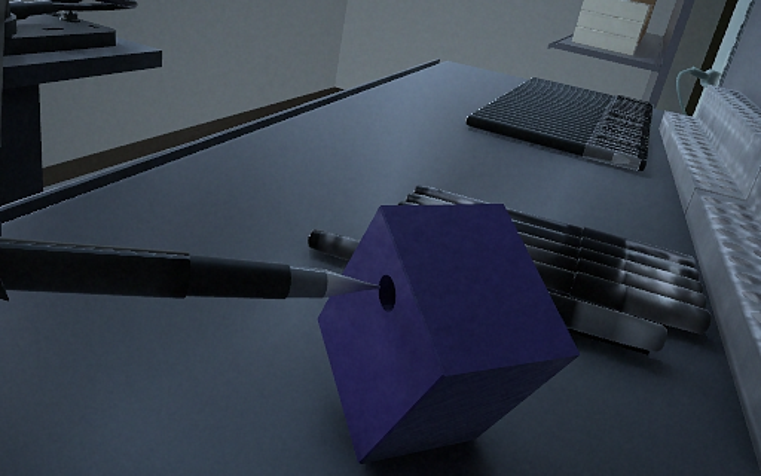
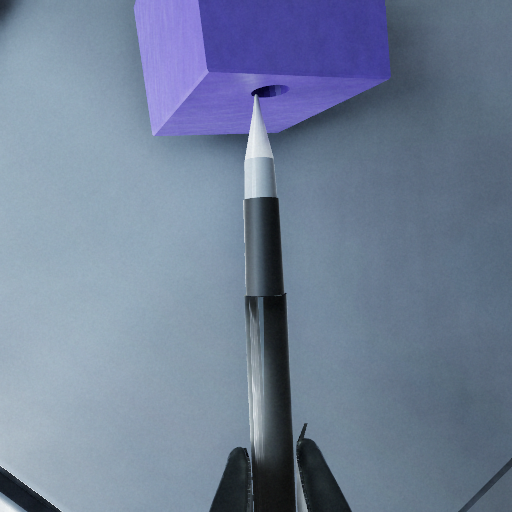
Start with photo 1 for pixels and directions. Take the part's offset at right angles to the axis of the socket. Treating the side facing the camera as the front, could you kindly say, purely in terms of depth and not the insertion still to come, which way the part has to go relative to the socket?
Toward the front
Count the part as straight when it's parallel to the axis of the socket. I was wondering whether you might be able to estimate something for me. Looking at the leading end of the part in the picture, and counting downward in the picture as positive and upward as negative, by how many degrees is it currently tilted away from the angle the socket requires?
+7°
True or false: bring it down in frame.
True
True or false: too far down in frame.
False
